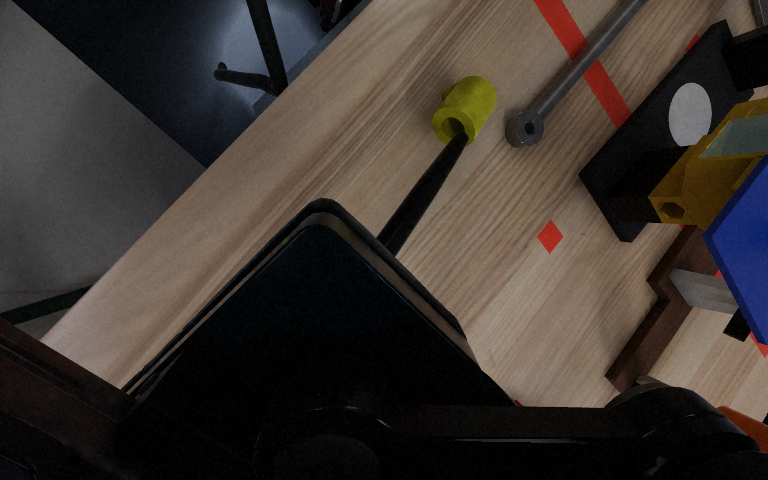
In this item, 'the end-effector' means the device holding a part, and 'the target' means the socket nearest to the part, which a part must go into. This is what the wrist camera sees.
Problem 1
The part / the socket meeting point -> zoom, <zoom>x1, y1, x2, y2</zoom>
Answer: <zoom>410, 90, 510, 190</zoom>
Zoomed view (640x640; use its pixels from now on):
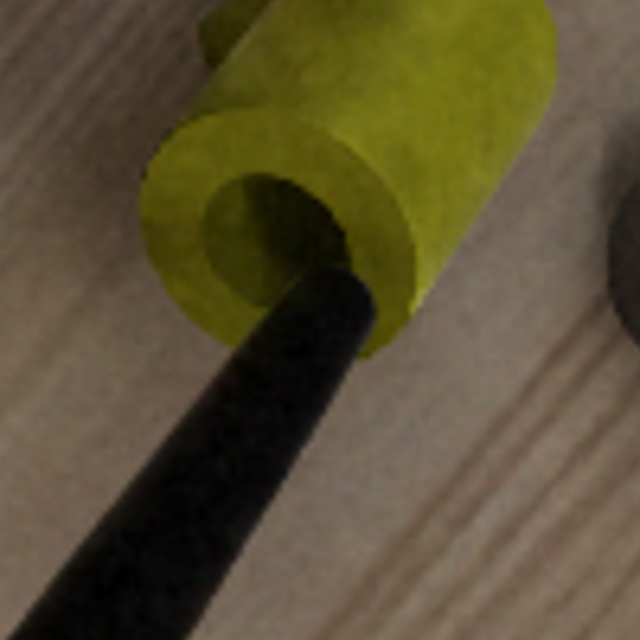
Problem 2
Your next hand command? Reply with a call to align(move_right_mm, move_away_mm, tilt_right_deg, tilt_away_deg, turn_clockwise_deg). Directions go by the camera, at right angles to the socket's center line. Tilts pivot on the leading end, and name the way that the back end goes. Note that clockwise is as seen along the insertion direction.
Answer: align(-7.1, 4.5, 0, 5, 0)
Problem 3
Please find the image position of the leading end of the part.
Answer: (339, 296)
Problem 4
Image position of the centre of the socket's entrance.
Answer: (274, 246)
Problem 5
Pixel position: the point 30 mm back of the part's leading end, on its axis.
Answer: (192, 507)
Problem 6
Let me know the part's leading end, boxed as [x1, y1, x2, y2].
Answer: [297, 255, 382, 336]
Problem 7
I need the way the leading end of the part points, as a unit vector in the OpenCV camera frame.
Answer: [0.50, -0.71, 0.50]
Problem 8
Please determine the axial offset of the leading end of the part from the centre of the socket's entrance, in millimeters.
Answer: 5.0 mm
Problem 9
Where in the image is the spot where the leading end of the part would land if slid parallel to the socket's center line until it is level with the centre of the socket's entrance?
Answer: (363, 260)
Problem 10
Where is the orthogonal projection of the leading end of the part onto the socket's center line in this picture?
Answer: (249, 281)
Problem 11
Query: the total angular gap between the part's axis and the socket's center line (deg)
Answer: 5°
